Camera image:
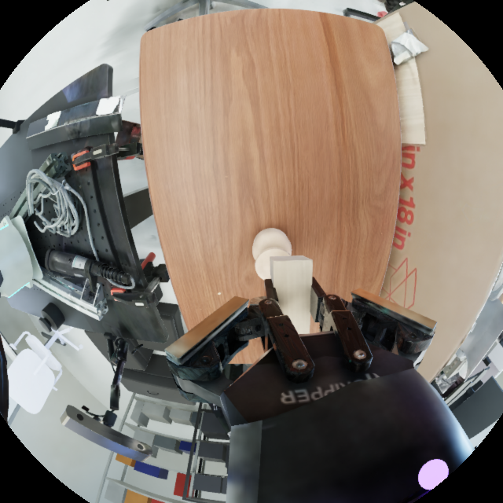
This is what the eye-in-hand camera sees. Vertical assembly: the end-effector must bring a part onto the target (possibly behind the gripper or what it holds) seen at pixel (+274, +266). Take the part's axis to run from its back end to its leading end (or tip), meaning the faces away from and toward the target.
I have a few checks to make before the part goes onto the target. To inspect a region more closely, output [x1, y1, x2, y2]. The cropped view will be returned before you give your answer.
[230, 210, 350, 330]
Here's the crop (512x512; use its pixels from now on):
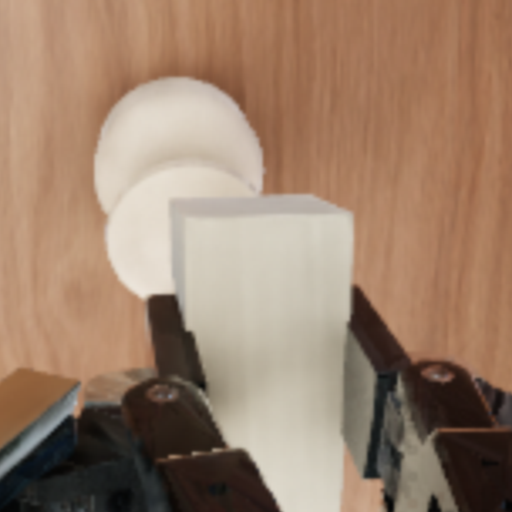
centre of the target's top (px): (189, 241)
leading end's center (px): (241, 341)
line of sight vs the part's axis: 19 degrees
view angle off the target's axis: 30 degrees
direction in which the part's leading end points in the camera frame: [0.01, -0.10, 0.99]
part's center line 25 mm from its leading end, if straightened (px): (257, 419)
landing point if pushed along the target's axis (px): (222, 245)
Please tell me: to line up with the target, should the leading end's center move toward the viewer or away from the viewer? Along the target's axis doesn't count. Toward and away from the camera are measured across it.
toward
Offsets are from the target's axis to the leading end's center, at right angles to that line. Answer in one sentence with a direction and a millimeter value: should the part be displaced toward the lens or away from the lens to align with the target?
It should be displaced 2.7 mm toward the lens.
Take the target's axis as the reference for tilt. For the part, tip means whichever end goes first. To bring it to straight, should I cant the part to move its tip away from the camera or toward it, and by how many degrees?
Tip toward the camera, 19°
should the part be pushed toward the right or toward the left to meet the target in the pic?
toward the left
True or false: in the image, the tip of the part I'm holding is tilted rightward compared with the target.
False
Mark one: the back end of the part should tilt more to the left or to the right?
left
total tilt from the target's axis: 19 degrees
